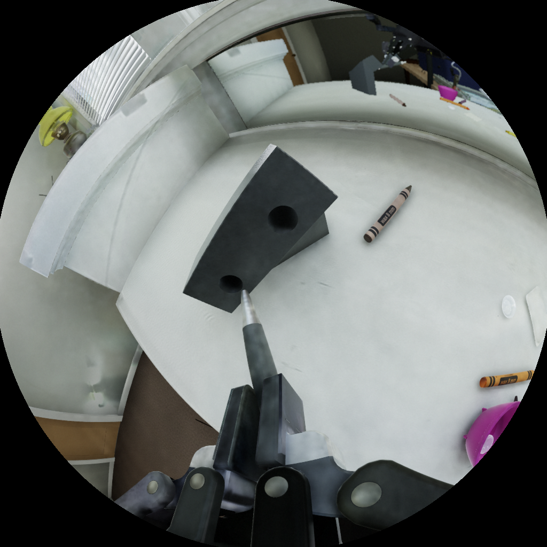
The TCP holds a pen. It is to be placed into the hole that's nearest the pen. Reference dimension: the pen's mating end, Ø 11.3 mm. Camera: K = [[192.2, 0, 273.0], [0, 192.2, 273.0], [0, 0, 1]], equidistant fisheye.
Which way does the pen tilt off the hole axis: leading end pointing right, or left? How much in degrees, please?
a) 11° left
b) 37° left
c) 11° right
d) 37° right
a

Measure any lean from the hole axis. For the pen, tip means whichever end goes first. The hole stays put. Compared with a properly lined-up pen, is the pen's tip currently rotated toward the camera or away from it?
The tip is rotated 5° toward the camera.

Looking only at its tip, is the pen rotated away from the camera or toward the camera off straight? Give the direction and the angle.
Toward the camera, 5°

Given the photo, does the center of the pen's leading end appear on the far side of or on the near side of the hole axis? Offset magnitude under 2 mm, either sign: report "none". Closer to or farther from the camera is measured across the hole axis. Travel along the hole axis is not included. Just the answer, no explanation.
near side

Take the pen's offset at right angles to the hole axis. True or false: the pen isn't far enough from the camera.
True

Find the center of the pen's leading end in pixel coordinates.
x=244, y=291

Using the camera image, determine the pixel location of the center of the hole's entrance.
x=230, y=284

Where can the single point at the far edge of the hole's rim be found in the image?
x=230, y=293

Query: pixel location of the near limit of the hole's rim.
x=231, y=275

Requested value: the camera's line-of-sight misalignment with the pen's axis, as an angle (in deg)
52°

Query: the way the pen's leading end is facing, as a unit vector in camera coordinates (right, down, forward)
[-0.26, -0.72, 0.65]

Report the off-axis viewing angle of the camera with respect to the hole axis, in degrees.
44°

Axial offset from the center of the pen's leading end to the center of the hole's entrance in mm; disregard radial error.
10 mm

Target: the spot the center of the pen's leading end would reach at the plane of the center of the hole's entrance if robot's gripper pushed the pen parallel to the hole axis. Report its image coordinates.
x=244, y=279
